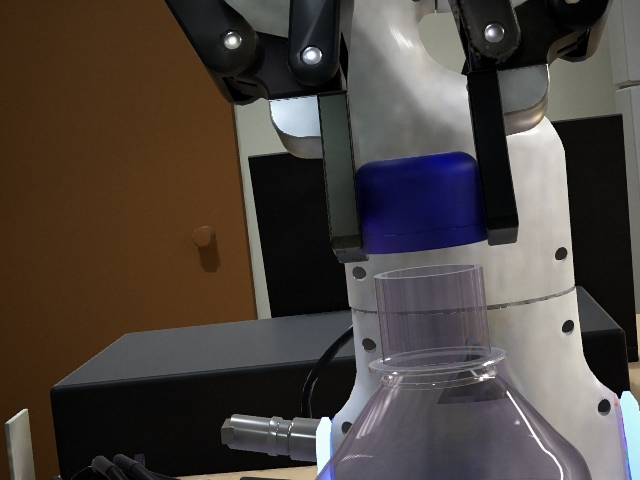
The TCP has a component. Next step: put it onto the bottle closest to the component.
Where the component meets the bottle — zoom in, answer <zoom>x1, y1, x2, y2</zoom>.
<zoom>320, 160, 540, 380</zoom>
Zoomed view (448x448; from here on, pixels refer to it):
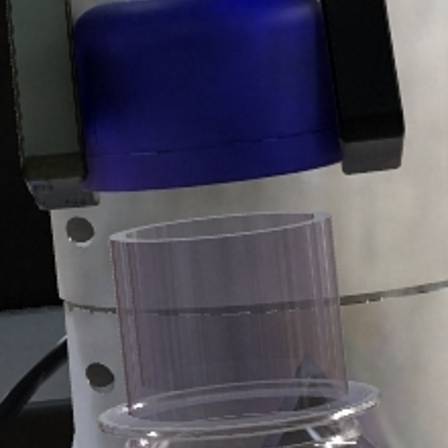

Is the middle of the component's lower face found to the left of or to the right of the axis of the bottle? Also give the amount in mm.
0 mm

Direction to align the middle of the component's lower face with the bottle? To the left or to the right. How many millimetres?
0 mm

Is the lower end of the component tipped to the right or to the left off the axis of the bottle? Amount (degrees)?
right, 1 deg

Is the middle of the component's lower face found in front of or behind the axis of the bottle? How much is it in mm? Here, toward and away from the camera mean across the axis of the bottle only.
Unclear from this view: somewhere between 1 mm in front and 10 mm behind. I'd look again from closer, or from another side.

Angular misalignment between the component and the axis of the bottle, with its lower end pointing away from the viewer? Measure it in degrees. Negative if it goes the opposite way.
0

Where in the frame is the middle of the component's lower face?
(212, 174)

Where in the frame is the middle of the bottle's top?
(219, 226)

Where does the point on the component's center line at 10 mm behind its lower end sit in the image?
(202, 86)

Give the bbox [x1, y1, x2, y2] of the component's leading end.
[79, 156, 346, 193]

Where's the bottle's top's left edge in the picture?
(107, 237)

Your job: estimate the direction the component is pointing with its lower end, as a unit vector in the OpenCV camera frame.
[0.12, 0.99, 0.07]

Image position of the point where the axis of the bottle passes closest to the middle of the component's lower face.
(214, 175)

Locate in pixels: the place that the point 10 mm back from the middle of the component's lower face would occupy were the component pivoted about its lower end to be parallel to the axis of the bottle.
(203, 86)

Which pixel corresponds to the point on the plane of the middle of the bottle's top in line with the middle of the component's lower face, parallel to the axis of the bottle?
(217, 224)
